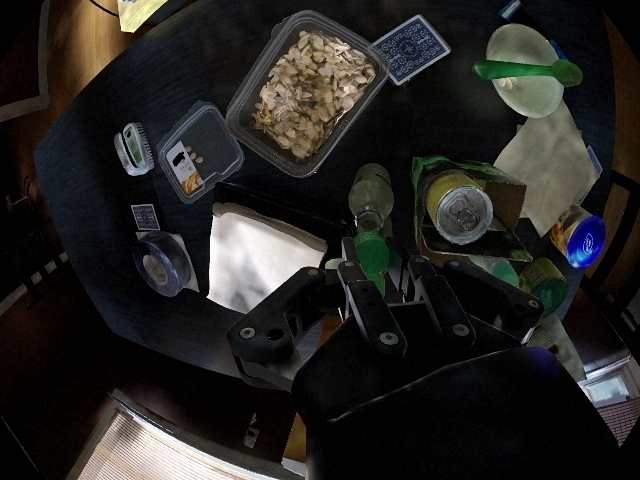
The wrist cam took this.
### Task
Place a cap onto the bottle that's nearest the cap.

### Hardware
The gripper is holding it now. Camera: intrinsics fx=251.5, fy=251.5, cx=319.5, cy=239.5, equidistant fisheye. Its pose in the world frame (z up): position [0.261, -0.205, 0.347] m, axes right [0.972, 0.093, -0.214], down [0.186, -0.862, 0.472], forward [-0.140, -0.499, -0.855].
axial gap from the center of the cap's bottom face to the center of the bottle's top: 30.9 mm

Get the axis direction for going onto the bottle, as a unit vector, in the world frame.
[0.00, 0.00, -1.00]

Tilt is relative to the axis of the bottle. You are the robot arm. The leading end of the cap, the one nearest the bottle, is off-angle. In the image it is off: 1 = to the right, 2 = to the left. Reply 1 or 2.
2

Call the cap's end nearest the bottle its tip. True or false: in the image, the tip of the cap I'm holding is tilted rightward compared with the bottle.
False
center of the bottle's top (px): (368, 229)
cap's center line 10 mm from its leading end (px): (369, 253)
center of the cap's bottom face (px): (366, 248)
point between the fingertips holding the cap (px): (368, 249)

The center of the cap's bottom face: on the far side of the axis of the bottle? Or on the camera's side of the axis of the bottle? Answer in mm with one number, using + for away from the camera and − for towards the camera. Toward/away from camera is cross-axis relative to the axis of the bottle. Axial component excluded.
0.4

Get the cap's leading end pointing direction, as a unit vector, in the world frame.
[-0.20, -0.21, -0.96]

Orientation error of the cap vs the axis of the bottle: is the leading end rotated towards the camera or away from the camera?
away

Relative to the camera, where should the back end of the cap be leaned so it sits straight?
Away from the camera
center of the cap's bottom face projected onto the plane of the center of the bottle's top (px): (368, 229)
